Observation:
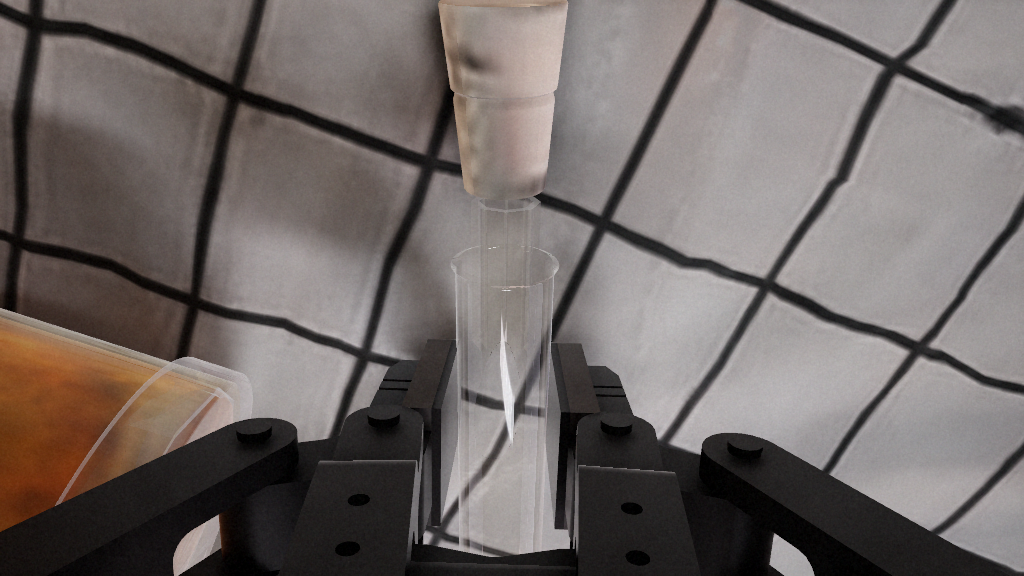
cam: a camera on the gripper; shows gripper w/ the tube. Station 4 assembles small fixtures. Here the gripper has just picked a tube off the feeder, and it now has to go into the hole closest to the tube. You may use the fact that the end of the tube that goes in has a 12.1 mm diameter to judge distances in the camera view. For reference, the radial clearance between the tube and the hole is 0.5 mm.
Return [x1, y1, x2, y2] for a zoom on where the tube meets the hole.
[350, 130, 620, 400]
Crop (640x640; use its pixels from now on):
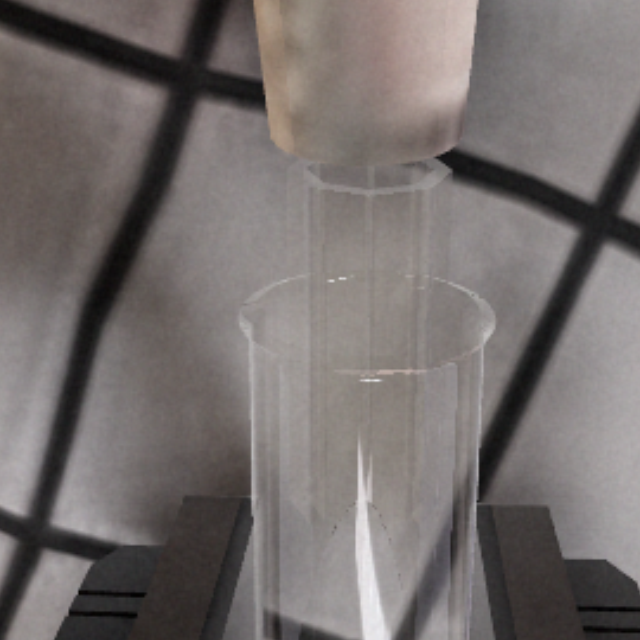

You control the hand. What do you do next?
Shift the tube 2 mm to the near side. Then slide it straight in.
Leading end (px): (369,169)
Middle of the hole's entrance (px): (366,136)
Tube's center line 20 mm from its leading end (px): (366,399)
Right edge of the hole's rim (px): (453,136)
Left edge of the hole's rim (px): (279,137)
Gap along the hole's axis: 3 mm
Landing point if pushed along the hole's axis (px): (369,130)
